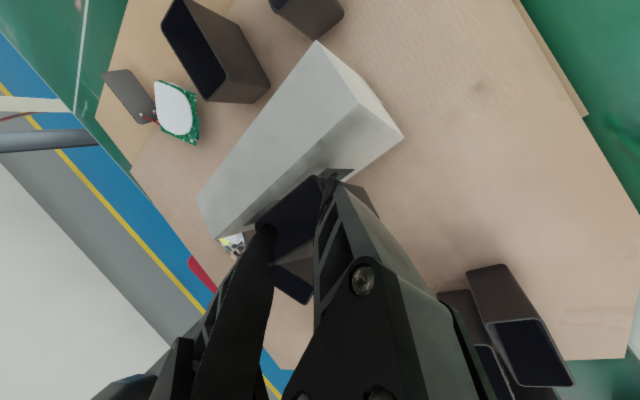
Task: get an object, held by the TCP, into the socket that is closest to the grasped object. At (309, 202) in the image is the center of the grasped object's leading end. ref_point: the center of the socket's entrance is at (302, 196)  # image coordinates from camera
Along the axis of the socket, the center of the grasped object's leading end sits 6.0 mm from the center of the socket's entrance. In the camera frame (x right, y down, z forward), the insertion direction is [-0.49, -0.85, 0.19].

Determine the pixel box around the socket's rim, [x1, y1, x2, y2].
[242, 167, 355, 226]
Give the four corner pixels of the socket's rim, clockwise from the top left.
(242, 226), (309, 167), (355, 169), (298, 211)
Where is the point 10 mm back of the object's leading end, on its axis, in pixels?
(315, 216)
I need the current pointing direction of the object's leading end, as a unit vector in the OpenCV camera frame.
[-0.37, -0.86, 0.35]
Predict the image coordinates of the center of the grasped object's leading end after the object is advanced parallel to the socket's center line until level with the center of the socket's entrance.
(305, 194)
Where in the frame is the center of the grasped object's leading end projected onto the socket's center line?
(306, 204)
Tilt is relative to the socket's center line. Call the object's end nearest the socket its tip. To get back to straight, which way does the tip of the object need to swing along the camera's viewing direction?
Toward the camera
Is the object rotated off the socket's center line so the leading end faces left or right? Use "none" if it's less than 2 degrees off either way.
right
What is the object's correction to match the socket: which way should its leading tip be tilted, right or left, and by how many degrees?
Left, 7 degrees
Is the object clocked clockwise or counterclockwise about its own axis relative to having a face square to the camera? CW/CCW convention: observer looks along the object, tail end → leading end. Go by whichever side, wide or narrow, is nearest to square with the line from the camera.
counterclockwise
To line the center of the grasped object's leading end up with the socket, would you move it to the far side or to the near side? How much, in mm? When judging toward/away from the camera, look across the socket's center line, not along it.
Can't tell exactly from this view: probably between 4.0 mm to the near side and 8.0 mm to the far side. I'd look again from closer, or from another side.
